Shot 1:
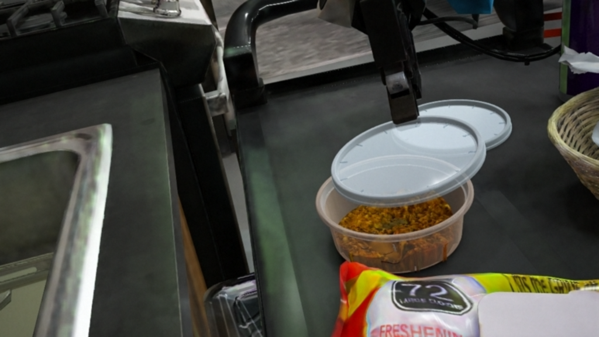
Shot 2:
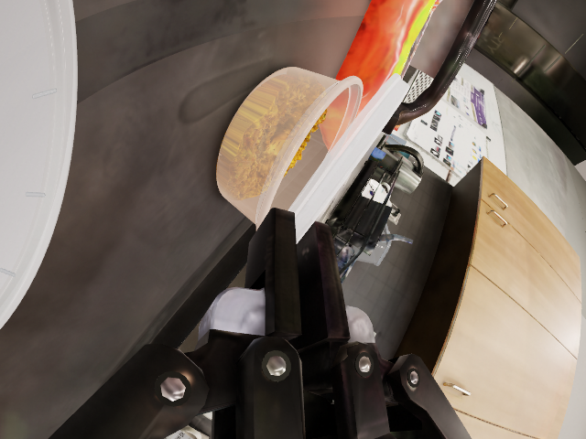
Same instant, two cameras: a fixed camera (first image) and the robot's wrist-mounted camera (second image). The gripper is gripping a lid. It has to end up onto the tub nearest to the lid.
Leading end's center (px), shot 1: x=406, y=161
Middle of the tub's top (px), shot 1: x=392, y=190
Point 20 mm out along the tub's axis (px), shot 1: x=389, y=167
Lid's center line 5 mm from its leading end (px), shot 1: x=404, y=155
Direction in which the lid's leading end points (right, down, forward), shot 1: [0.29, 0.83, 0.47]
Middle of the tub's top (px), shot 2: x=318, y=165
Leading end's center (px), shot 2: x=326, y=171
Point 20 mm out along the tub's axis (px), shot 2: x=345, y=181
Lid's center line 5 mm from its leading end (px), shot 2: x=334, y=177
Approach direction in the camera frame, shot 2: [-0.83, -0.54, 0.15]
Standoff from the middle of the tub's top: 11 mm
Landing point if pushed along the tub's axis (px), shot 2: x=309, y=161
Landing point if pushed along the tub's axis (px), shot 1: x=407, y=173
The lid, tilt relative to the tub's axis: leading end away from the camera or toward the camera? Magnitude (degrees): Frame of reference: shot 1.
2.4° away
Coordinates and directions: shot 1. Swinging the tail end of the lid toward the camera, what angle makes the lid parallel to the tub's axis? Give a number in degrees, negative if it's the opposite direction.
-2.4
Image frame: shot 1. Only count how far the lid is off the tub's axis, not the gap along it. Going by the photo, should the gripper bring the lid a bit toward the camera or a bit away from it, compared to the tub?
A bit toward the camera, 24 mm.
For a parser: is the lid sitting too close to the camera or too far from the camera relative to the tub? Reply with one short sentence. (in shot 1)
It is too far from the camera.
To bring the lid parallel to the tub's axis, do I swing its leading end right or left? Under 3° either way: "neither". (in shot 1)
Left
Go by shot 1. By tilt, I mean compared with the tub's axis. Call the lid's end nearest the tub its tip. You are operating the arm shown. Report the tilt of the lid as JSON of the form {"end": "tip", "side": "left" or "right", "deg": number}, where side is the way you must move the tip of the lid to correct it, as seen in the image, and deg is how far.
{"end": "tip", "side": "left", "deg": 7.1}
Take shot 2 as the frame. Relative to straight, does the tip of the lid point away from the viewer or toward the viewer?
toward
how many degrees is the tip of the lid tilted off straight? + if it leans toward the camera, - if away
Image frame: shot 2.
+5.6°
